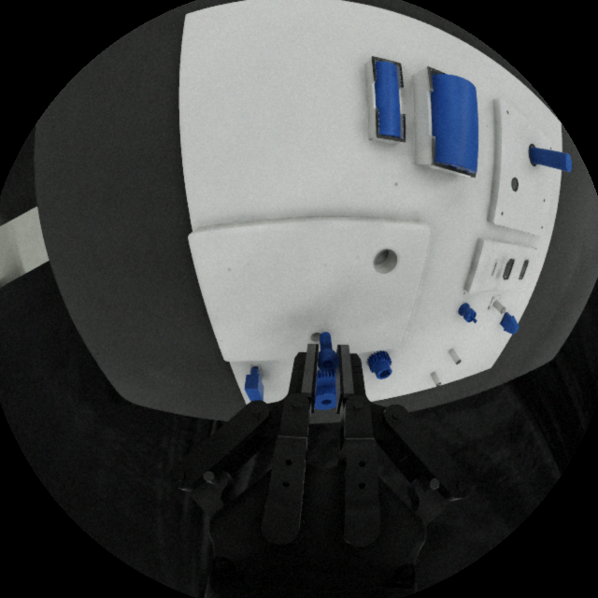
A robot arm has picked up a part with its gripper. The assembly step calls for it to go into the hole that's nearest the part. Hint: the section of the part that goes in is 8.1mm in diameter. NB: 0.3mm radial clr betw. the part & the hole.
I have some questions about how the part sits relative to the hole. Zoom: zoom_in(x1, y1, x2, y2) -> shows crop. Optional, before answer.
zoom_in(270, 290, 370, 390)
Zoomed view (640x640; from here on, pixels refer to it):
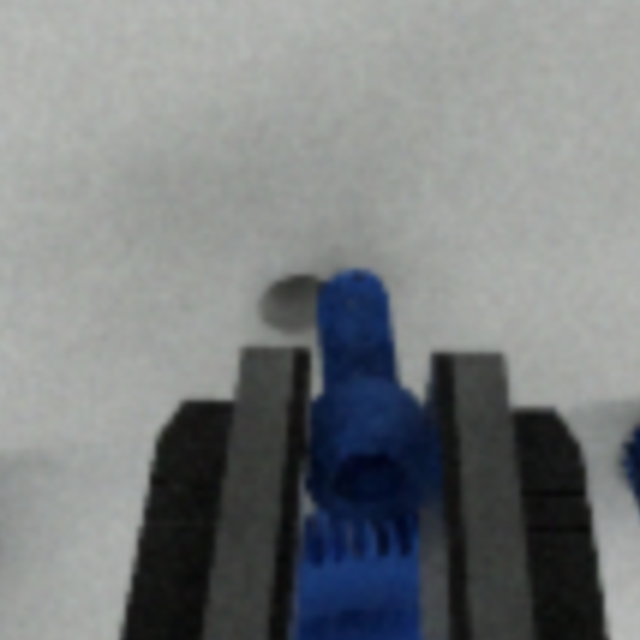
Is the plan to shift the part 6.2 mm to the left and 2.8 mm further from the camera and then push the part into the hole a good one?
Not yet. Tilt the part's back end 5° to the right and 5° further from the camera, pivoting on its leading end. Then make that move, and slide it straight in.
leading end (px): (352, 298)
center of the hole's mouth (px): (298, 305)
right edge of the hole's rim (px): (336, 297)
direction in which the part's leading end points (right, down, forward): [0.04, -0.47, 0.88]
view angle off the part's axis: 38°
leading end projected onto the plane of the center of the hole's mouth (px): (347, 276)
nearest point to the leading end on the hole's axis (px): (302, 327)
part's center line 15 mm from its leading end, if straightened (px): (374, 395)
